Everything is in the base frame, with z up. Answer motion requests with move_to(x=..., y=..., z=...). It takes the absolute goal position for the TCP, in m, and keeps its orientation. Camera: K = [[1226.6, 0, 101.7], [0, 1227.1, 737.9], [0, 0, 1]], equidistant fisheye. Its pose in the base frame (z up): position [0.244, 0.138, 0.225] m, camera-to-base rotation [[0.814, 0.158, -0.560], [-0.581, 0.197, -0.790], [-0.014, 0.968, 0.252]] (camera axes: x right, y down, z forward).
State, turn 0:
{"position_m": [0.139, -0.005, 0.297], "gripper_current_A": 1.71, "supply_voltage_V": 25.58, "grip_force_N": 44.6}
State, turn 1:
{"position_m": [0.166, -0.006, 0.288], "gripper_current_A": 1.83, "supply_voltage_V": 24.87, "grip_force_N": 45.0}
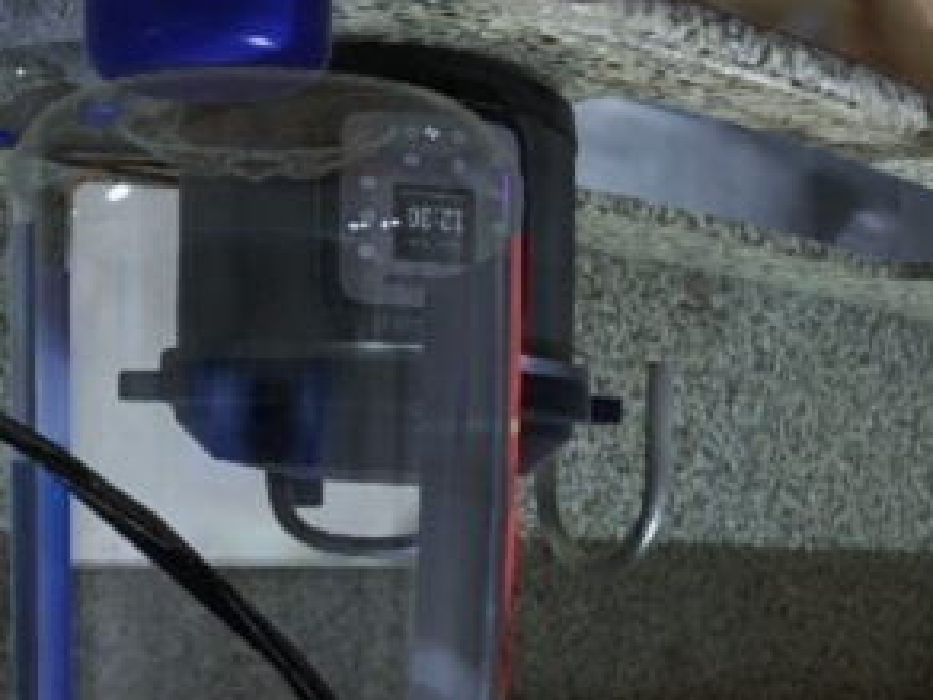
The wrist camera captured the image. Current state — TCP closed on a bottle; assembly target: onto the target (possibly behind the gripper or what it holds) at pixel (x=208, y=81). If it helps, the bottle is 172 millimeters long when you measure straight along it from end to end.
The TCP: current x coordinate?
0.166 m
